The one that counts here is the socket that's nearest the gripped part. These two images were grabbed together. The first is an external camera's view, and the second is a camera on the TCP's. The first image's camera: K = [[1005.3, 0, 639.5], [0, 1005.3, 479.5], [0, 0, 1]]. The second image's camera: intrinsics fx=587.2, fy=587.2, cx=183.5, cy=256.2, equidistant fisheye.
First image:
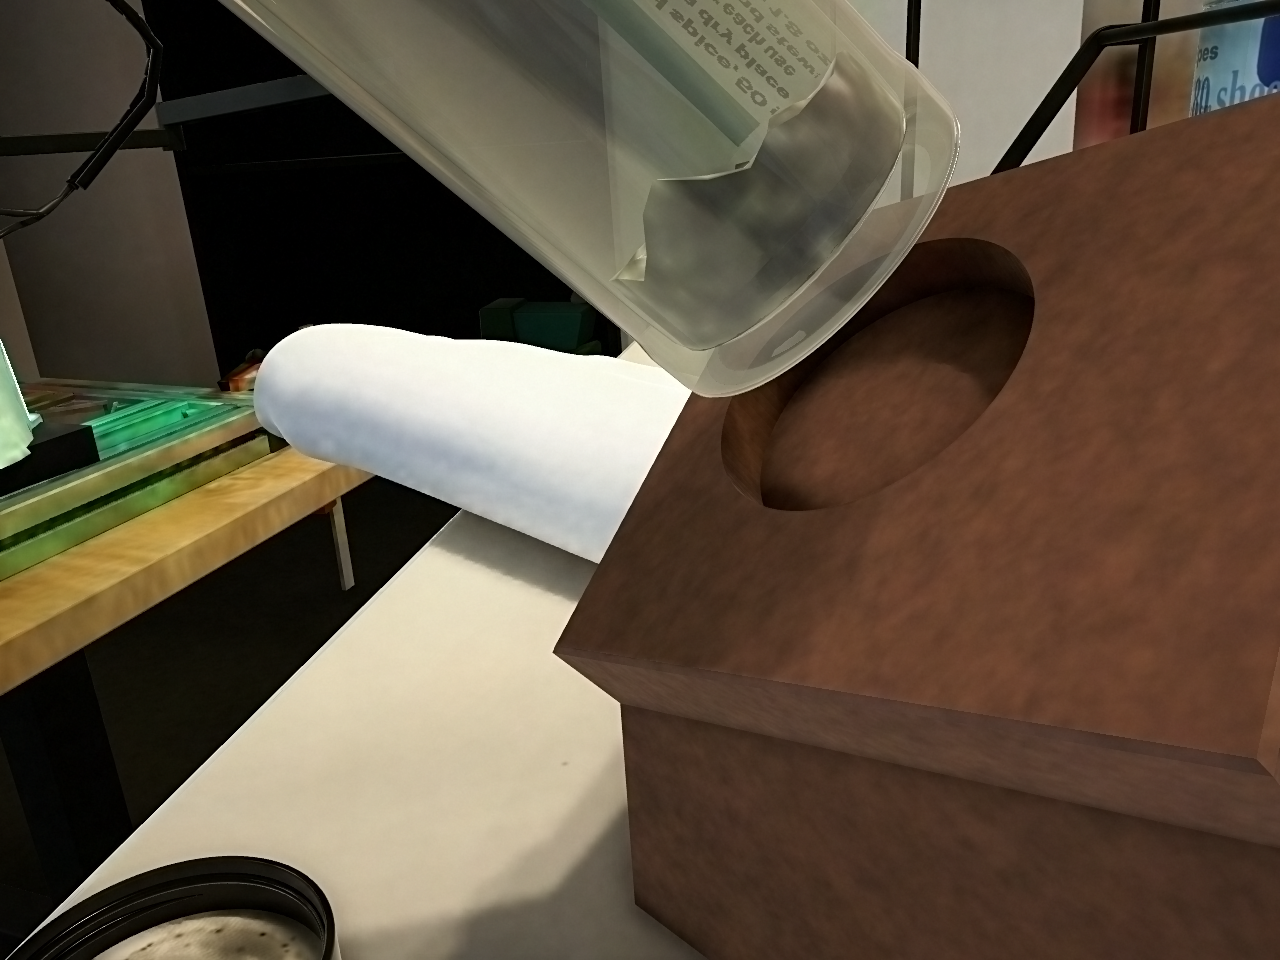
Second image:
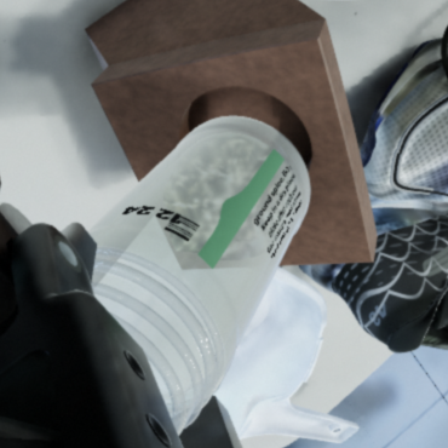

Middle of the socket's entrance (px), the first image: (862, 367)
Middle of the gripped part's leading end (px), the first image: (816, 257)
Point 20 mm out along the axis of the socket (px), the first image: (783, 269)
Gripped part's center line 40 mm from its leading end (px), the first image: (583, 40)
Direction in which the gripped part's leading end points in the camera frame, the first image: [0.75, 0.56, 0.35]
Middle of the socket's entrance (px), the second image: (244, 147)
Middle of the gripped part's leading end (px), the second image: (242, 181)
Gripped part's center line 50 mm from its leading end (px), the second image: (184, 259)
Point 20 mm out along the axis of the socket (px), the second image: (229, 179)
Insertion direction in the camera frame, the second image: [0.32, -0.68, 0.66]
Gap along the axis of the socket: 18.1 mm
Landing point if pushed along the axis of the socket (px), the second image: (254, 152)
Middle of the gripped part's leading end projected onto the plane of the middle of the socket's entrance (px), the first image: (886, 347)
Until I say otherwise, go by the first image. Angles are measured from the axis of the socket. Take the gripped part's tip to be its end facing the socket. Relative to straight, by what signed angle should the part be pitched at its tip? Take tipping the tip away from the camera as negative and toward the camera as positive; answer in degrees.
-8°
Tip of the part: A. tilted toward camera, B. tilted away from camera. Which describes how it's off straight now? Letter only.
A
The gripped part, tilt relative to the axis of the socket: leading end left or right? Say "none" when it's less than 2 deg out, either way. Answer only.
Right
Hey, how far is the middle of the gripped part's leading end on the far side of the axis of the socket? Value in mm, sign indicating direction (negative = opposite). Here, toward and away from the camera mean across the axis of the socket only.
0.5
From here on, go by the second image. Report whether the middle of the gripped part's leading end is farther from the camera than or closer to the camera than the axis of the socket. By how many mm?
Farther, 0.1 mm
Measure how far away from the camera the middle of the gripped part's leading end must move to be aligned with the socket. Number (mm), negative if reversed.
-0.1
